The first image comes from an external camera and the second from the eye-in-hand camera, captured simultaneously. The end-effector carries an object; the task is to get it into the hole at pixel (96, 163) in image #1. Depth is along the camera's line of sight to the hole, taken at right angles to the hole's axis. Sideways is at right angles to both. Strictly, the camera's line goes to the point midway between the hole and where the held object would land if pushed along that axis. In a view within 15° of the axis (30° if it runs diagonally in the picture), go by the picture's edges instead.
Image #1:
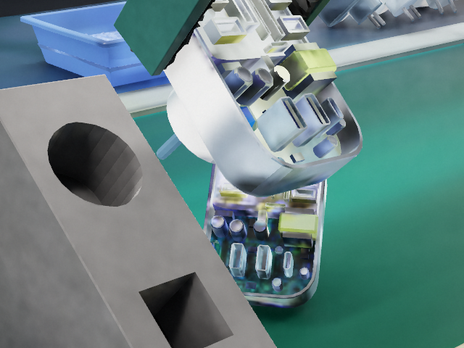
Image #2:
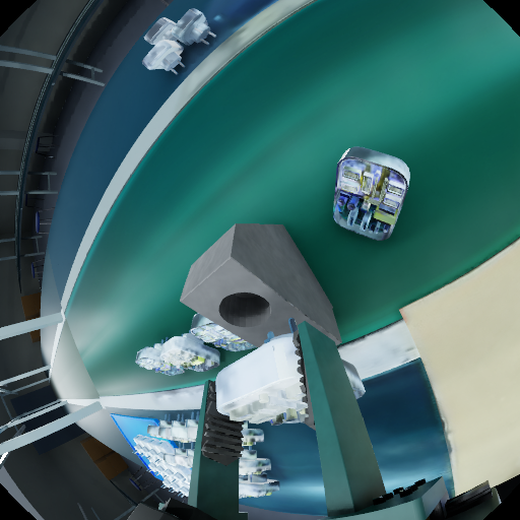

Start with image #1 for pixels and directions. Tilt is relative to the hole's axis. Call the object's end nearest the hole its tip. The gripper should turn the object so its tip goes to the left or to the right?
So the tip goes to the right.

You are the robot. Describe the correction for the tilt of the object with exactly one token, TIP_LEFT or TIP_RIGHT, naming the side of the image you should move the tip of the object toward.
TIP_RIGHT

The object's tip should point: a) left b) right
b

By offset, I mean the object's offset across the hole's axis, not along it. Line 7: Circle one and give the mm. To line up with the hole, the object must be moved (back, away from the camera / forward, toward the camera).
Forward, toward the camera, 11.9 mm

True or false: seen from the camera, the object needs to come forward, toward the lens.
True

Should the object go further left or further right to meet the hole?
left
